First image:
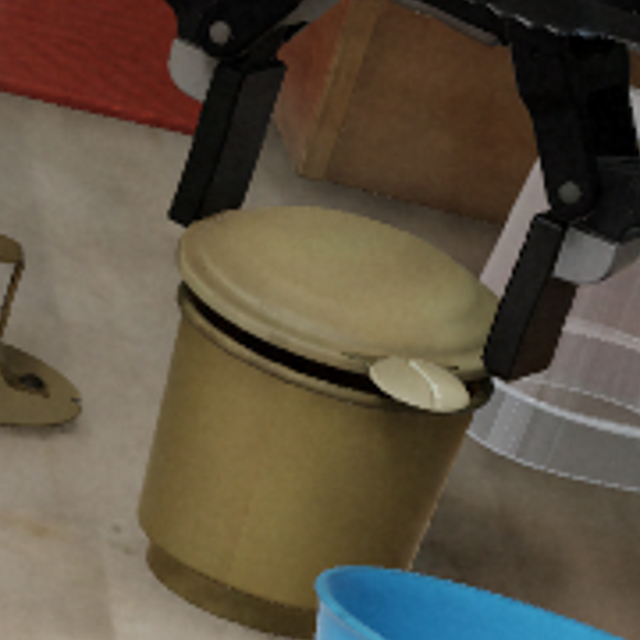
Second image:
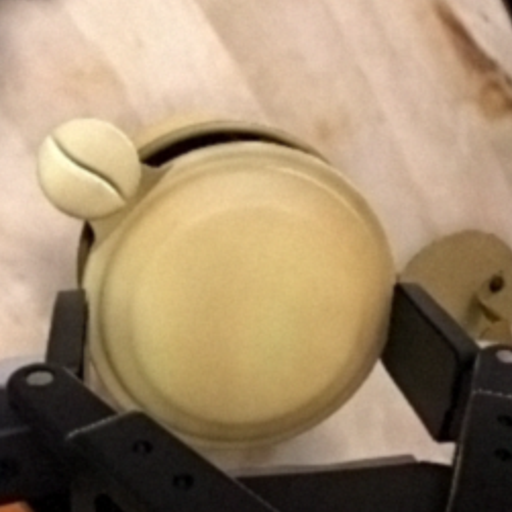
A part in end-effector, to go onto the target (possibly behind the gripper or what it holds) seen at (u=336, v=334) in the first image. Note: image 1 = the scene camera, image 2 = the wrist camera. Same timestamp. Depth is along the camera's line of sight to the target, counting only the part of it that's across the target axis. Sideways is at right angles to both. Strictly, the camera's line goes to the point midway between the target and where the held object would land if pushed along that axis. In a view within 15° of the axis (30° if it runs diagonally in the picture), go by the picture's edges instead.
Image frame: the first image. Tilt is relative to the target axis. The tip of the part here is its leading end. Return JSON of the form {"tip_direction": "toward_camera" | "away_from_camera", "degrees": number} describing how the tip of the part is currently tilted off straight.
{"tip_direction": "away_from_camera", "degrees": 5}
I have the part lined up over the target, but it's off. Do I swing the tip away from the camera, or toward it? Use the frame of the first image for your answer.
Toward the camera.
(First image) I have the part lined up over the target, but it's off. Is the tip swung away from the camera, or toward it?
Away from the camera.
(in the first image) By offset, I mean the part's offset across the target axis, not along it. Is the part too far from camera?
Yes
